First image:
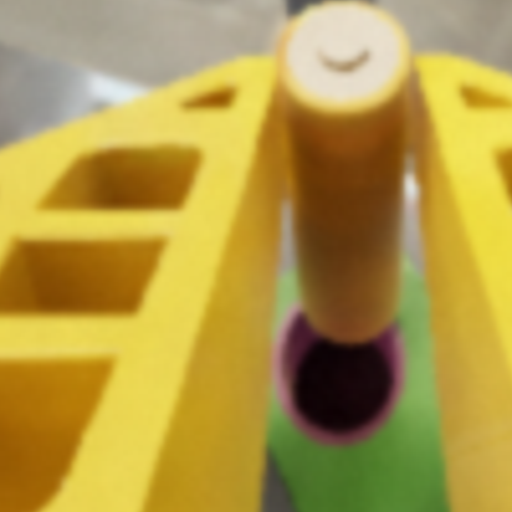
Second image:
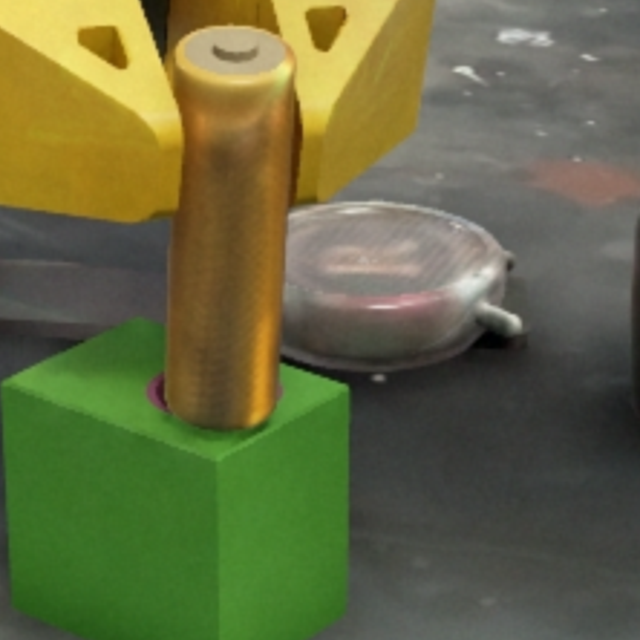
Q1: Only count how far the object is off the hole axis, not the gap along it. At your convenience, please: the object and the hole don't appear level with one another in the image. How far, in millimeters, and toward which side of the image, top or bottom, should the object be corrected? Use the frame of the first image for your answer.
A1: Toward the bottom, 8 mm

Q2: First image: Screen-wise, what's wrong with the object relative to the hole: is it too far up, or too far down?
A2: It's too far up on the screen.

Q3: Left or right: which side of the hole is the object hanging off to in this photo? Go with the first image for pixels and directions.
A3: right

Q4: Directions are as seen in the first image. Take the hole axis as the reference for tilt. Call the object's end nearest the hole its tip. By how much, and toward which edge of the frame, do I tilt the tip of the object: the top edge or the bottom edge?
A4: 10° toward the top edge
